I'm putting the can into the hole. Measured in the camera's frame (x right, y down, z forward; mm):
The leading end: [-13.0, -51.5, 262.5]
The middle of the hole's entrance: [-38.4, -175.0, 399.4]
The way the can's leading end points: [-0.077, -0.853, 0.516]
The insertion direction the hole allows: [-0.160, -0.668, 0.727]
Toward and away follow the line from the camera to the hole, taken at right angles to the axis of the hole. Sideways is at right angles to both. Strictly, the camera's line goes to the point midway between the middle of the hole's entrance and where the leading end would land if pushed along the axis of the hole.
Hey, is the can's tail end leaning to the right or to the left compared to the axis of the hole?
left
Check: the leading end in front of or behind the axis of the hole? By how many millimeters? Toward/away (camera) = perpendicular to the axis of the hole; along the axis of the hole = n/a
in front, 2.5 mm
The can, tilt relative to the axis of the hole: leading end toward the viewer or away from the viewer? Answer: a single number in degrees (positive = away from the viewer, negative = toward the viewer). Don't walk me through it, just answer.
-15
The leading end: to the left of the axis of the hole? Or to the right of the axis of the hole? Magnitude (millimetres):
left, 4.1 mm
